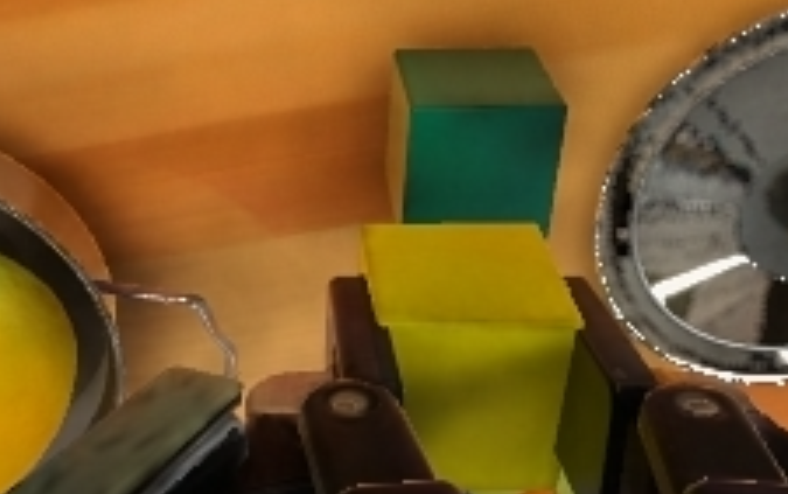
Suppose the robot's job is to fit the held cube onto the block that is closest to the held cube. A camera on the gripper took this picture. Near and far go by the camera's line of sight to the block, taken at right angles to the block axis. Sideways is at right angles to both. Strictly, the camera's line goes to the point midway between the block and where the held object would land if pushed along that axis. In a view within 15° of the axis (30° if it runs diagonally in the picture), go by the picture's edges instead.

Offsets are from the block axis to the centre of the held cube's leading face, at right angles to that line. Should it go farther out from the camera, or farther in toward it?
Farther in toward the camera, 2 mm.

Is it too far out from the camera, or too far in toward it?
Too far out from the camera, 2 mm.

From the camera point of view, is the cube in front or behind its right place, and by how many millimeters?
Behind, 2 mm

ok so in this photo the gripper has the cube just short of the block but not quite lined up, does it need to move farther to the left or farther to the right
farther to the right

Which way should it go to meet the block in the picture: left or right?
Right
